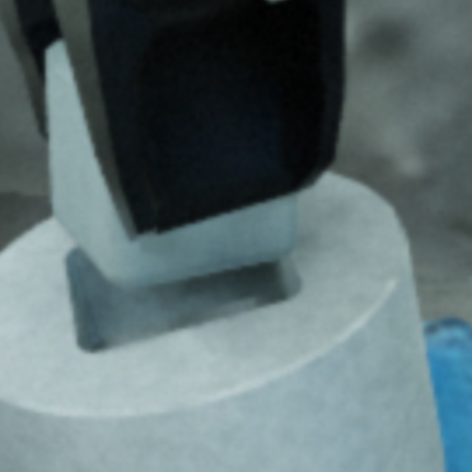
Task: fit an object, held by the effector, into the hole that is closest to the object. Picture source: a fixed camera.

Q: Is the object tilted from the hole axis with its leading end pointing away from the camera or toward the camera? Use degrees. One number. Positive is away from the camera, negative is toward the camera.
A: -2

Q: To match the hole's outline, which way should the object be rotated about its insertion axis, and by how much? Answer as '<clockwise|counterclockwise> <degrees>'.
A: clockwise 15

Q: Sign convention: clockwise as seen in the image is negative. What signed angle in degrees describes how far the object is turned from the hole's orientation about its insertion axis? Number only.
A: 15

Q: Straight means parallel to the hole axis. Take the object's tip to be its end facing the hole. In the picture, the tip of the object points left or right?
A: left

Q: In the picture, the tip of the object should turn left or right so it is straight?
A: right

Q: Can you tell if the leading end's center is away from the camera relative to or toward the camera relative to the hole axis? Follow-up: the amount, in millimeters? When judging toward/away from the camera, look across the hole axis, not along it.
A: away, 3.6 mm

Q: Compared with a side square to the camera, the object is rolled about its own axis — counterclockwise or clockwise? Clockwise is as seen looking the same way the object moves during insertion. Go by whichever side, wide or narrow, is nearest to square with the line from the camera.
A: counterclockwise
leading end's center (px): (173, 239)
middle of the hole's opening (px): (178, 271)
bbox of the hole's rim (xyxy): [62, 196, 307, 358]
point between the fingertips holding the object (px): (185, 169)
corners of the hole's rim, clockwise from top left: (62, 249), (263, 196), (307, 294), (79, 358)
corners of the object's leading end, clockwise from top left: (49, 219), (222, 189), (303, 259), (115, 298)
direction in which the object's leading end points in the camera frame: [-0.03, 0.92, 0.38]
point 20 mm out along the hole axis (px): (141, 128)
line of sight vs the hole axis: 61 deg
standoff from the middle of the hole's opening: 2.6 mm
